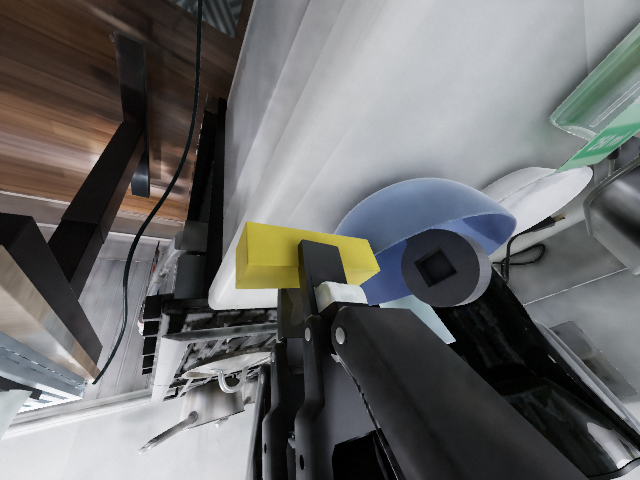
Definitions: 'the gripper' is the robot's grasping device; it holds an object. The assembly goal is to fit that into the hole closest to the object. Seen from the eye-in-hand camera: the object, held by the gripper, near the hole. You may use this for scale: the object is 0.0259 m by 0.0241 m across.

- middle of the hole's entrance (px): [433, 266]
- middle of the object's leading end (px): [361, 263]
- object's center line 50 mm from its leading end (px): [296, 259]
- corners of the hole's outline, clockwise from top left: [413, 262], [438, 245], [457, 272], [428, 287]
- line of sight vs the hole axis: 29°
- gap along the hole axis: 83.0 mm
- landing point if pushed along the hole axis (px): [429, 266]
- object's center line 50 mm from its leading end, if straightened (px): [296, 260]
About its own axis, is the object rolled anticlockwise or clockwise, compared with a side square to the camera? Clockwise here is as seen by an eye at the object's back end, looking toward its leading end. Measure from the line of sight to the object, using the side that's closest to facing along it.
anticlockwise
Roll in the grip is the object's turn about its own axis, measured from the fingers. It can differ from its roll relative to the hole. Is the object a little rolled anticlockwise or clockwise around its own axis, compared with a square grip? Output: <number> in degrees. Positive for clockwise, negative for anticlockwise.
2
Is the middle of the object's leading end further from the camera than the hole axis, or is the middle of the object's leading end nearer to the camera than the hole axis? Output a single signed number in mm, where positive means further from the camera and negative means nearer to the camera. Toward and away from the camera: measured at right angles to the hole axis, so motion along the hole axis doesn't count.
3.7
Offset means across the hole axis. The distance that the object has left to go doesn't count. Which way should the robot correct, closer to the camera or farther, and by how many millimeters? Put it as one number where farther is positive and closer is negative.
-3.7 mm
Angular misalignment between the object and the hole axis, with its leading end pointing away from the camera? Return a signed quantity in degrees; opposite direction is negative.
0
